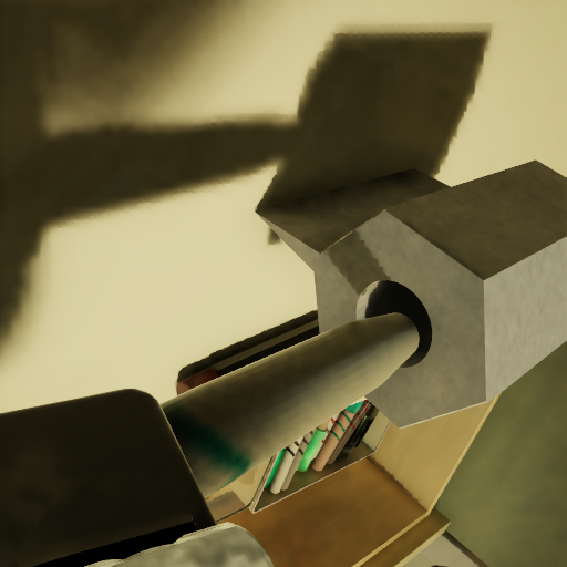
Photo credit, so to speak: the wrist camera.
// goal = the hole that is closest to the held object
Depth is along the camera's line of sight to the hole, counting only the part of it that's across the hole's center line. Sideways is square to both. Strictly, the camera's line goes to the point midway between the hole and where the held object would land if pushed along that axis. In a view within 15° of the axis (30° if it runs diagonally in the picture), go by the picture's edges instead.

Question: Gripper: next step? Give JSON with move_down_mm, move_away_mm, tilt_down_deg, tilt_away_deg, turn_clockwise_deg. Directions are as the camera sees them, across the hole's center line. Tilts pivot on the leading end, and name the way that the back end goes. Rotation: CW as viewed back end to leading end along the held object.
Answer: {"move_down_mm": -2.3, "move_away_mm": 2.3, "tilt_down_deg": 0, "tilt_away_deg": -1, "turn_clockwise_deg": 0}

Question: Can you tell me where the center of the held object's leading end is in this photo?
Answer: (401, 333)

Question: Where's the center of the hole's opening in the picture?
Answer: (392, 324)

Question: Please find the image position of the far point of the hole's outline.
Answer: (363, 340)

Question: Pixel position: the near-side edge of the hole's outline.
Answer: (424, 306)

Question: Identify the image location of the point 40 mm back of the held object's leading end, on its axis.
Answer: (242, 418)

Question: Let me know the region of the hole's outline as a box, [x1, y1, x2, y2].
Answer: [356, 280, 431, 367]

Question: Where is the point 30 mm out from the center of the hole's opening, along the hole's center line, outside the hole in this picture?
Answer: (284, 380)

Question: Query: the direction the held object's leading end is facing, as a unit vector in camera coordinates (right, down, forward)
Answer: [0.70, -0.26, 0.66]

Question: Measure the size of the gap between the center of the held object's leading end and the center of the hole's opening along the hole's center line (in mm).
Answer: 1.8 mm

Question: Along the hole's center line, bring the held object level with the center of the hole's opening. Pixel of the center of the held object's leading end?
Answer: (406, 330)

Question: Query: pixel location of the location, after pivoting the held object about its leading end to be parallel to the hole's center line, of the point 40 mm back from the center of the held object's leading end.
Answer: (245, 419)
